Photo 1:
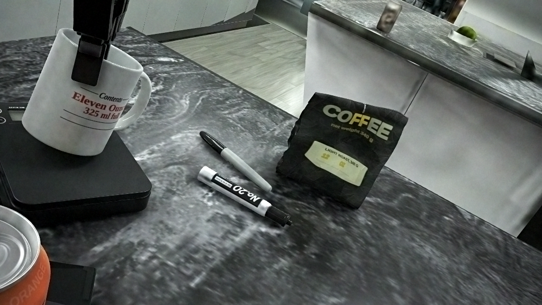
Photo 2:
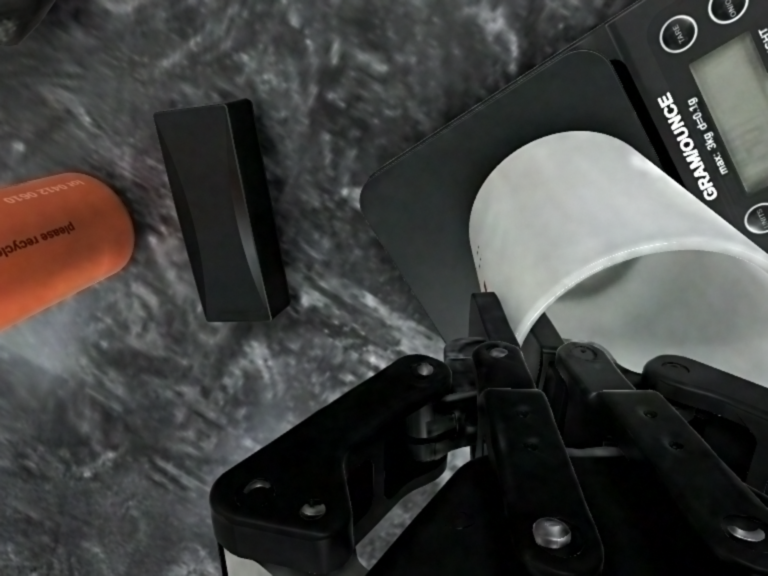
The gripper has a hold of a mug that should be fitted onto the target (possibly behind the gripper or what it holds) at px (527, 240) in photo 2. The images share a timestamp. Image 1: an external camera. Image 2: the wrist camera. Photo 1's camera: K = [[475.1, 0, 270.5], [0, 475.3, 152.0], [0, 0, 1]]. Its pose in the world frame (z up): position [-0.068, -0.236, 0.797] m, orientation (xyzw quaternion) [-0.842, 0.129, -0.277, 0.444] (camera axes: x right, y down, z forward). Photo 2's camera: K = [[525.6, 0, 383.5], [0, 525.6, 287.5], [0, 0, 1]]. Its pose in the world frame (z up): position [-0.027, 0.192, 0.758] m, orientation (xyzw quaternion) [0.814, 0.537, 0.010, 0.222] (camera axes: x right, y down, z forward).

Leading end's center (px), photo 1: x=63, y=135
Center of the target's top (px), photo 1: x=71, y=157
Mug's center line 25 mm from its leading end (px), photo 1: x=73, y=113
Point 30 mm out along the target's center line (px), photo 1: x=76, y=131
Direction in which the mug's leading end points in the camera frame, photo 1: [-0.49, 0.84, 0.22]
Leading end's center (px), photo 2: x=560, y=221
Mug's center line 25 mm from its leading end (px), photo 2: x=577, y=248
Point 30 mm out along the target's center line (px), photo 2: x=529, y=260
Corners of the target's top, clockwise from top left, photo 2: x=346, y=192, x=596, y=31, x=725, y=291, x=476, y=393
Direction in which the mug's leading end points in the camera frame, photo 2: [0.02, -0.54, 0.84]
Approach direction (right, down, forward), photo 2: [0.22, -0.37, 0.90]
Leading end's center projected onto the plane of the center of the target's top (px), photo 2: x=558, y=213
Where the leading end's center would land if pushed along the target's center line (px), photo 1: x=61, y=147

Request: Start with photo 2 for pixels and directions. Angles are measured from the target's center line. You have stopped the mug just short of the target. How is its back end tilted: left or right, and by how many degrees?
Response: Right, 8°

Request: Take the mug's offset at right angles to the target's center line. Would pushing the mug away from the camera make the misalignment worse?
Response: No

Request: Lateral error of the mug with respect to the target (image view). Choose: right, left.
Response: Right

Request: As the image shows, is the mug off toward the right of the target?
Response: Yes

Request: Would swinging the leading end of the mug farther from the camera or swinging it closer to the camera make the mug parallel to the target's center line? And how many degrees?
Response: 13 degrees farther

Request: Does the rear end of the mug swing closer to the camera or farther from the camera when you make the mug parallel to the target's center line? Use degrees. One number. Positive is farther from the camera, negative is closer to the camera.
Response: -13

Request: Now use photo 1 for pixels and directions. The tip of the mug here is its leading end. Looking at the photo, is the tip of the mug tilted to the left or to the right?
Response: To the left.

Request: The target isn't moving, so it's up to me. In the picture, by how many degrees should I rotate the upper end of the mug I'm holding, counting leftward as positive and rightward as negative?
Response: 12°
